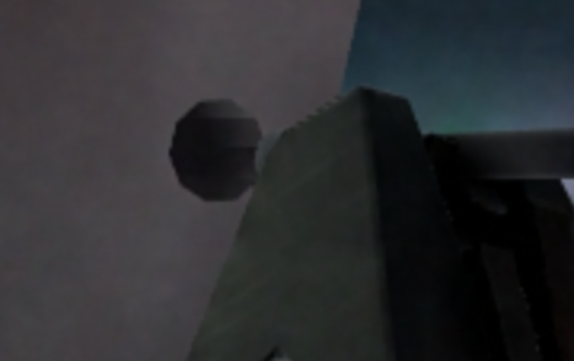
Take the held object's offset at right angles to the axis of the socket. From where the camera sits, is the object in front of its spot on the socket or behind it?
in front
